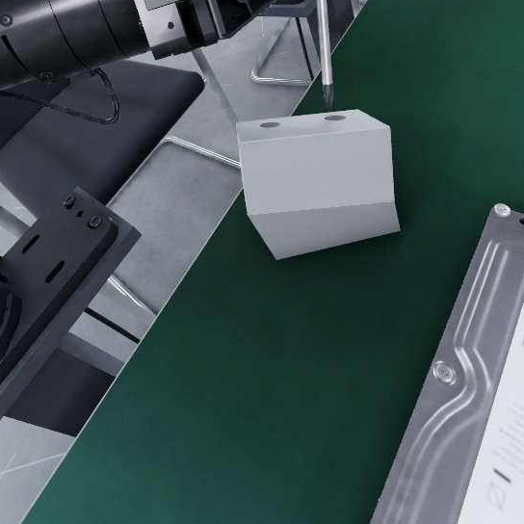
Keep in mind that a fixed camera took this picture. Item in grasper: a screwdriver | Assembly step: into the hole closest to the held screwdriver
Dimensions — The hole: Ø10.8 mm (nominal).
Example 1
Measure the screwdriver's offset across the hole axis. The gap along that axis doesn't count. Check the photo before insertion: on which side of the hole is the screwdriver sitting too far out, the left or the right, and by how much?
The left, 2.4 mm
